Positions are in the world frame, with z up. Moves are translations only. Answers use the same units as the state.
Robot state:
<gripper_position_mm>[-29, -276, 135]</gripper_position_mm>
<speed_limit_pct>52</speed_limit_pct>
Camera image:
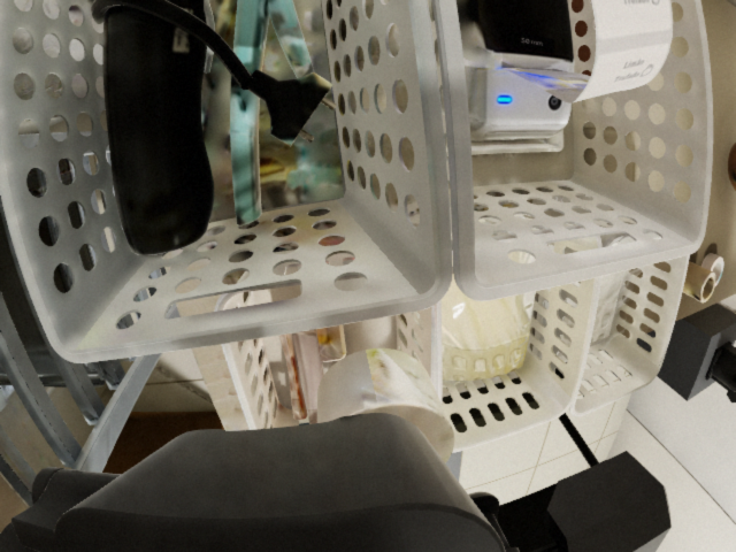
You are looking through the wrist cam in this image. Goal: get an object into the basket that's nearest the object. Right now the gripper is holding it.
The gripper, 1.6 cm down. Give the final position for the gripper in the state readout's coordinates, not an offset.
[-29, -276, 119]
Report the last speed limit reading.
52%
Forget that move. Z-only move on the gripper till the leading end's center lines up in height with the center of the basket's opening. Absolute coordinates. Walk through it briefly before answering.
Now at [-29, -276, 135]
Move by [0, 0, -26]
x: -29 + 0 = -29
y: -276 + 0 = -276
z: 135 - 26 = 109
Answer: [-29, -276, 109]
